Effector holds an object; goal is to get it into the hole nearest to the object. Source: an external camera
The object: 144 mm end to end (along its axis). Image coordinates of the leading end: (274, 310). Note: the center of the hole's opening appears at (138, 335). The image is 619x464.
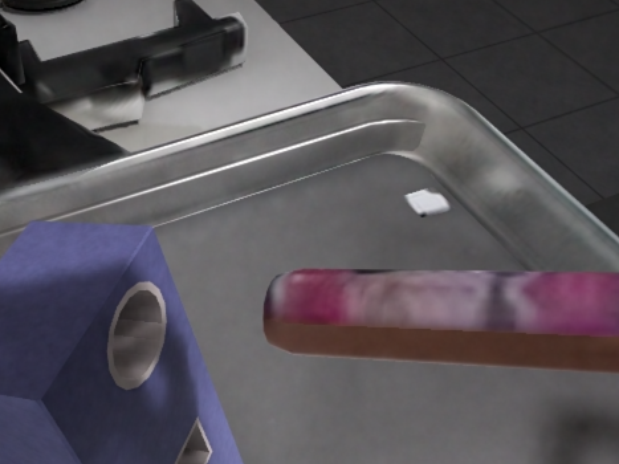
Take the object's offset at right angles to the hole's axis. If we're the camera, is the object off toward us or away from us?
away from us

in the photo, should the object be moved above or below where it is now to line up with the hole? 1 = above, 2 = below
2

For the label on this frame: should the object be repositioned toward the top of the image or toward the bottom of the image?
Bottom

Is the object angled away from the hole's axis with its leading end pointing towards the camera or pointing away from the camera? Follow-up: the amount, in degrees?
Towards, 2 degrees

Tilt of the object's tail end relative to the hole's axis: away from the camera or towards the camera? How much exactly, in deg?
Away, 2 degrees
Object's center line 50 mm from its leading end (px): (584, 321)
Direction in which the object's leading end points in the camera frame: [-0.91, -0.07, 0.41]
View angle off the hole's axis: 59 degrees
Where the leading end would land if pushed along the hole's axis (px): (150, 299)
